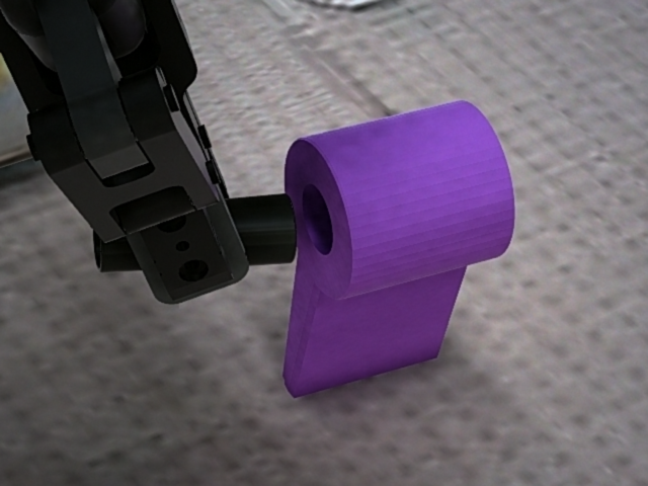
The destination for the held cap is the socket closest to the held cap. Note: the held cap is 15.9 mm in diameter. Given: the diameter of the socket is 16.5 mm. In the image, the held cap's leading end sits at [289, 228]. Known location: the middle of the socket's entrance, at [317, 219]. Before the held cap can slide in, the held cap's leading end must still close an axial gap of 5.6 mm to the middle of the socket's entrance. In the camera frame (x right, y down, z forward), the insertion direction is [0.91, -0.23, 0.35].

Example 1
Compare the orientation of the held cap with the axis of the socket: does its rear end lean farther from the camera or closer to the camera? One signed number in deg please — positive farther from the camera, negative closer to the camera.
7
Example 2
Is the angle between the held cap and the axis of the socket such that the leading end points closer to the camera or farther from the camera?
Closer
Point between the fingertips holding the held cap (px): [186, 228]
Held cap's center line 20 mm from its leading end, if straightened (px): [207, 249]
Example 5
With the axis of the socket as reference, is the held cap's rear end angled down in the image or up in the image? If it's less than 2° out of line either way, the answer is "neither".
Up
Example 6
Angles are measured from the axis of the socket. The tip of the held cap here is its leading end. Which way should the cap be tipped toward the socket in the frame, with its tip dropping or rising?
rising
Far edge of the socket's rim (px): [305, 222]
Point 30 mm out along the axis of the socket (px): [193, 250]
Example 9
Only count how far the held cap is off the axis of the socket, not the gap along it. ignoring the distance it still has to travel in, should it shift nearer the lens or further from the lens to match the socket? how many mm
nearer the lens, 4.1 mm
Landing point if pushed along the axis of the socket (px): [311, 222]
